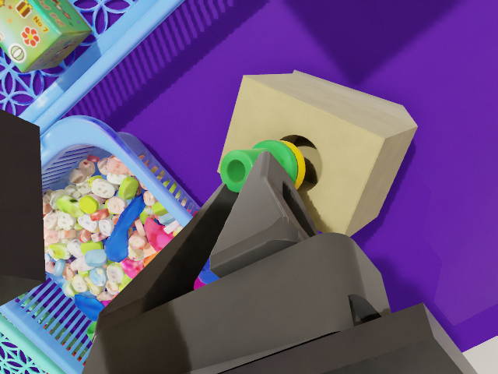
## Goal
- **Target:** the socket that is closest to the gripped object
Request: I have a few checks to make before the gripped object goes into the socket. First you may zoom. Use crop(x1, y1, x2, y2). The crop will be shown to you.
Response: crop(200, 90, 340, 230)
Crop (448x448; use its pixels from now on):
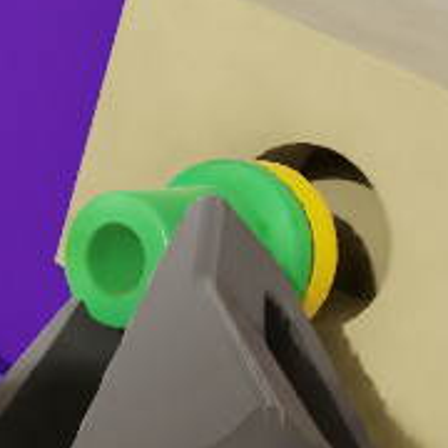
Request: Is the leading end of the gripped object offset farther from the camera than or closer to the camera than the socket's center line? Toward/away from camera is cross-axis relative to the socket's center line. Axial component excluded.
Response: Farther
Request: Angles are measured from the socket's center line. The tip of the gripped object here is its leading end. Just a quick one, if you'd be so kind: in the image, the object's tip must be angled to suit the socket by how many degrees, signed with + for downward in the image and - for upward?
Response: -8°
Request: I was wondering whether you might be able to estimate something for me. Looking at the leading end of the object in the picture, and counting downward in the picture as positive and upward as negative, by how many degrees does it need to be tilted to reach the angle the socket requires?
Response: -8°
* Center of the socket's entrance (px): (304, 237)
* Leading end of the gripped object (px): (261, 249)
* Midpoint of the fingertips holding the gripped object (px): (178, 276)
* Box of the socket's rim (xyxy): [224, 142, 390, 329]
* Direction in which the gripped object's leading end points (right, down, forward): [0.58, -0.07, 0.81]
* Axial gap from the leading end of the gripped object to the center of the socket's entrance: 7 mm
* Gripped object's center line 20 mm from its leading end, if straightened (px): (174, 279)
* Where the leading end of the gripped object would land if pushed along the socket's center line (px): (287, 240)
